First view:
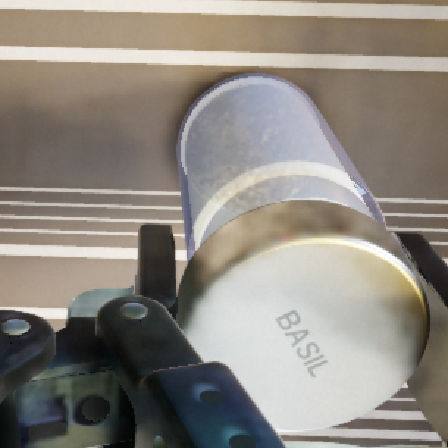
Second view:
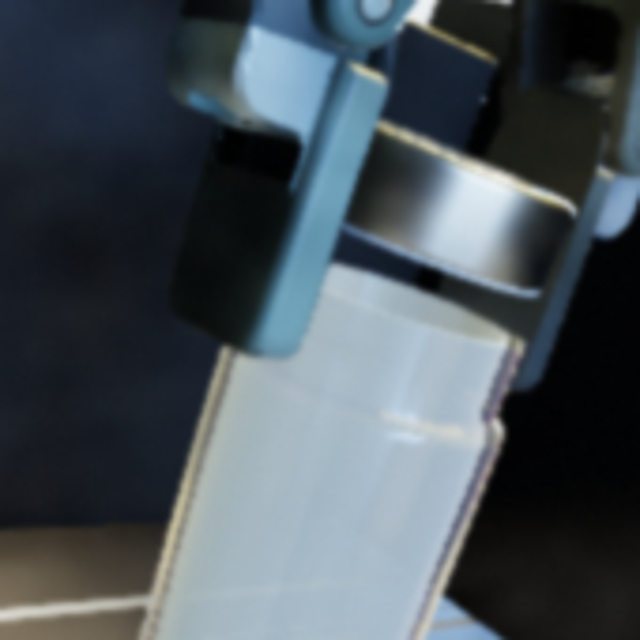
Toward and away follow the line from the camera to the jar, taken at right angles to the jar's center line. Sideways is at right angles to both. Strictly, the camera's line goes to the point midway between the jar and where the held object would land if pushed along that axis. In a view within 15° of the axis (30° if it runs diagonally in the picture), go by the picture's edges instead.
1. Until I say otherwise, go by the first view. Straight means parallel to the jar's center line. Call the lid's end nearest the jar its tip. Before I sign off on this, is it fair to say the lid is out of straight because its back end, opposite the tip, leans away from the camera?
Yes

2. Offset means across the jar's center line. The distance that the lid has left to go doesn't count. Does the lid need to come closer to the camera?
No.

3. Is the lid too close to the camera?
Yes.

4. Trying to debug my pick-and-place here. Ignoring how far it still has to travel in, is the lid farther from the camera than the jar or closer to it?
Closer

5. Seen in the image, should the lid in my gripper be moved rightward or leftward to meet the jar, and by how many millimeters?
Rightward, 2 mm

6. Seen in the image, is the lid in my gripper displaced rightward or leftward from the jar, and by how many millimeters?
Leftward, 2 mm
